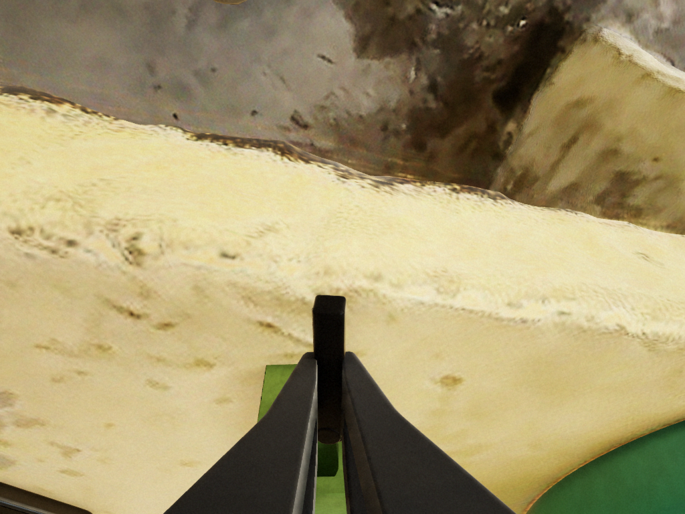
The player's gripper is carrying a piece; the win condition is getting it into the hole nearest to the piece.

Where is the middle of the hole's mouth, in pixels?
[317, 457]
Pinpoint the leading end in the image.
[330, 434]
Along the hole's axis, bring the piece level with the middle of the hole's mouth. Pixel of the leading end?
[334, 461]
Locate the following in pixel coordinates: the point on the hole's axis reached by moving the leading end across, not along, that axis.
[312, 429]
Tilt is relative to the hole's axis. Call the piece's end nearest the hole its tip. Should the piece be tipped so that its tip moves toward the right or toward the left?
Its tip should move toward the right.
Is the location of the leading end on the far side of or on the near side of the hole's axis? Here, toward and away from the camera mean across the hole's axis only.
near side
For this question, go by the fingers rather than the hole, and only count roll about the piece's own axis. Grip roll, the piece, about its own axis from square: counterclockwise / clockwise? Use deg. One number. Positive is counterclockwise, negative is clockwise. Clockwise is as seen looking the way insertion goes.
-7
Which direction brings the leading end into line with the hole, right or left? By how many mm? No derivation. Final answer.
left, 5 mm
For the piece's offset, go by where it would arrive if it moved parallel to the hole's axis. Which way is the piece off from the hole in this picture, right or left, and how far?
Right, 5 mm
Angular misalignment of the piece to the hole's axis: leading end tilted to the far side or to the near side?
near side
